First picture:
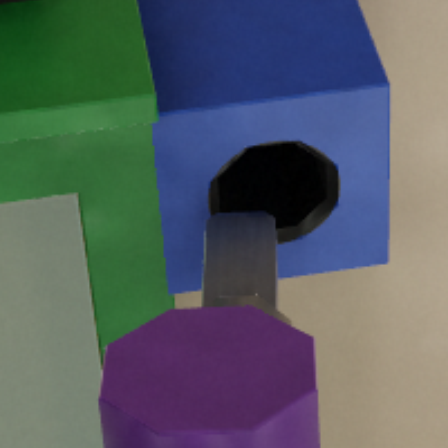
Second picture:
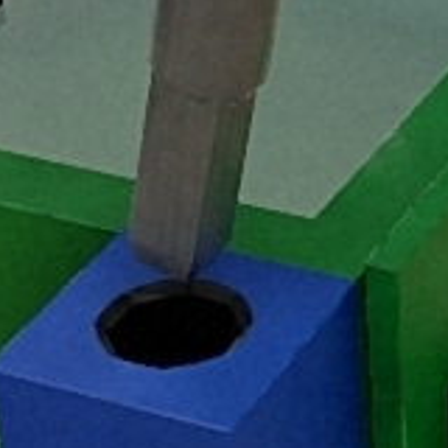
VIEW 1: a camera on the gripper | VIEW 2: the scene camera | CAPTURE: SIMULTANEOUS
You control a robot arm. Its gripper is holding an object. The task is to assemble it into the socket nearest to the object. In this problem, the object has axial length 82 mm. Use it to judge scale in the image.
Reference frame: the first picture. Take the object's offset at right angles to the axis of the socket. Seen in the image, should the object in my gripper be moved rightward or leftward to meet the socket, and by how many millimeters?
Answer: Rightward, 4.8 mm
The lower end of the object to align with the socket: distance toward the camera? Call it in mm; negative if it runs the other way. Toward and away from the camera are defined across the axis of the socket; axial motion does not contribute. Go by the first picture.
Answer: 1.3
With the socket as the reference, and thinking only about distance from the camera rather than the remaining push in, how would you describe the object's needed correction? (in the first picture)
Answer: Closer to the camera
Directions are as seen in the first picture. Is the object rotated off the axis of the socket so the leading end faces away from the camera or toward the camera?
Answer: away
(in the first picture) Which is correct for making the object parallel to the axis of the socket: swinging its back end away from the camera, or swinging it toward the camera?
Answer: away
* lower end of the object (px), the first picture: (242, 233)
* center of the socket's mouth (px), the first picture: (274, 194)
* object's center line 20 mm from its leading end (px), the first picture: (241, 330)
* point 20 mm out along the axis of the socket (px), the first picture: (305, 309)
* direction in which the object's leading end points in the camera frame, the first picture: [0.00, -0.48, 0.88]
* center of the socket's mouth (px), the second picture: (174, 322)
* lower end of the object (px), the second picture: (175, 262)
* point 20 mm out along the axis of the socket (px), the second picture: (154, 149)
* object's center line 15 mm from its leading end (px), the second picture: (196, 130)
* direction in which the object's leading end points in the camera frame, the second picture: [-0.16, 0.80, 0.58]
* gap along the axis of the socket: 3.9 mm
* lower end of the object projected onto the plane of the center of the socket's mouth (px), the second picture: (178, 294)
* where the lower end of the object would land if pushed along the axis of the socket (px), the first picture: (237, 212)
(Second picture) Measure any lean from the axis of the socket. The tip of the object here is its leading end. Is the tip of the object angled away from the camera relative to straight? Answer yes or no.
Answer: no
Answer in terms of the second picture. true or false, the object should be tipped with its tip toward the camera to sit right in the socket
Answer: false
